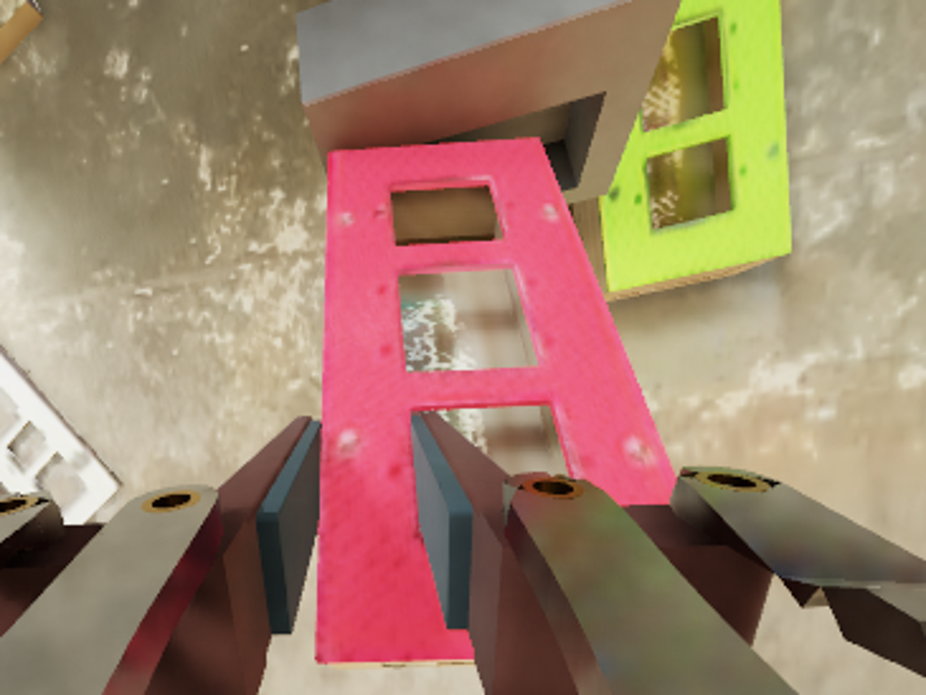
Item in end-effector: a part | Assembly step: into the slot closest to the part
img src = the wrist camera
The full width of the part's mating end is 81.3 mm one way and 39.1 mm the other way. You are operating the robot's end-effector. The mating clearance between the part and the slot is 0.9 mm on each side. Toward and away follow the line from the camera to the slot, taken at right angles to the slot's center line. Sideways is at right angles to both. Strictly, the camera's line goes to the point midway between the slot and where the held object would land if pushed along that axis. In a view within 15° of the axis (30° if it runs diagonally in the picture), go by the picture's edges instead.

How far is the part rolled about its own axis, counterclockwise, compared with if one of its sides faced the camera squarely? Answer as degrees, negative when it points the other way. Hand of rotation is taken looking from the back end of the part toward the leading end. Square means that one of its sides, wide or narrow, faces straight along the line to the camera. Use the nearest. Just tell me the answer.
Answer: -14
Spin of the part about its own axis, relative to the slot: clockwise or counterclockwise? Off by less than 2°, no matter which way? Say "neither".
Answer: Clockwise
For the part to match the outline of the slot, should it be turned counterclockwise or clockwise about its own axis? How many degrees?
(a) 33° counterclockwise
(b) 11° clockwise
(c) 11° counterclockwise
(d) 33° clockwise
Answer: c
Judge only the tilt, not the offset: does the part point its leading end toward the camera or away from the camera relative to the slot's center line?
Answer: Away
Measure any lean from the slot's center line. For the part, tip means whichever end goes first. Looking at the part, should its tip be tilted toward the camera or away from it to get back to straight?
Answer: toward
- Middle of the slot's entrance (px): (486, 172)
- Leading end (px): (428, 196)
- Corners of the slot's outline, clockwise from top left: (381, 155), (606, 90), (577, 187), (396, 233)
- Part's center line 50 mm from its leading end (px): (441, 275)
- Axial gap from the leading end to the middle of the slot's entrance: 7 mm
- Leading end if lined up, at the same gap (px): (488, 184)
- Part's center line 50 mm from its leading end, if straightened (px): (444, 295)
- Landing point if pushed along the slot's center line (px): (426, 183)
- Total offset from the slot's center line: 25 mm
